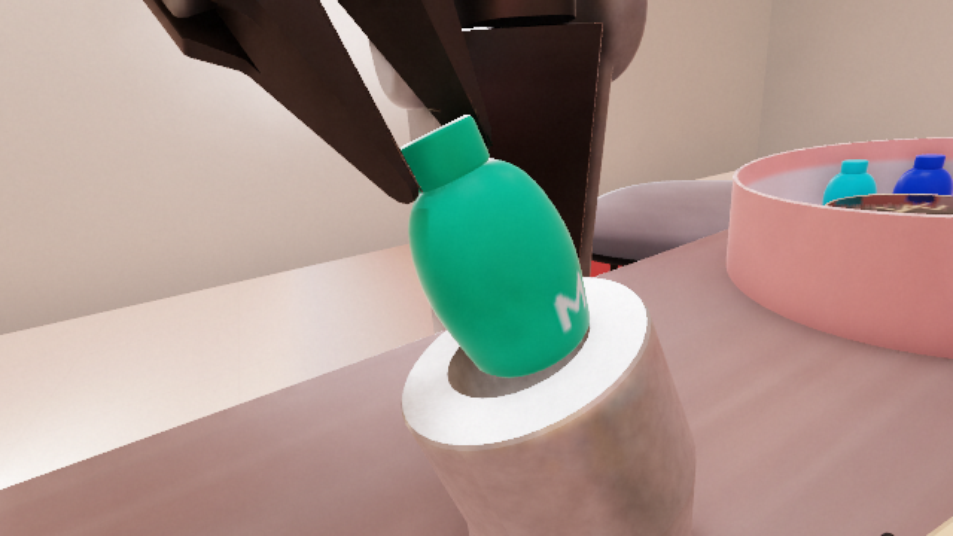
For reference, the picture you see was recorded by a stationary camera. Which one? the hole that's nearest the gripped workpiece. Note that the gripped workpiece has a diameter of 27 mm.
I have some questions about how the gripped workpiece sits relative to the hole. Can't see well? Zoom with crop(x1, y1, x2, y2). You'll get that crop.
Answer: crop(330, 46, 820, 536)
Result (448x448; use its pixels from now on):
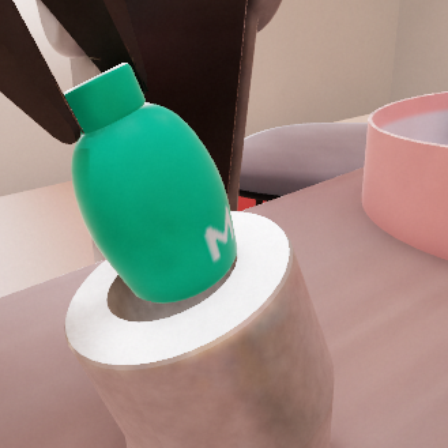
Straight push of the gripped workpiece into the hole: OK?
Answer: No. Shift the gripped workpiece 3.2 mm left and 1.0 mm to the far side. Then push it straight in.
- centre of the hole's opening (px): [169, 272]
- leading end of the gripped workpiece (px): [184, 267]
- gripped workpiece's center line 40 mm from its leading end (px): [96, 83]
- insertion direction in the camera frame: [0.41, 0.86, 0.31]
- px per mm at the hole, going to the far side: 2.4
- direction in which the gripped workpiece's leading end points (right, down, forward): [0.42, 0.85, 0.32]
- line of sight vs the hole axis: 61 degrees
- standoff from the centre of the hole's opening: 0.2 mm
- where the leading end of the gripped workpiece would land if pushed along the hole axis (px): [184, 268]
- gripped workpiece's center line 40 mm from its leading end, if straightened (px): [98, 82]
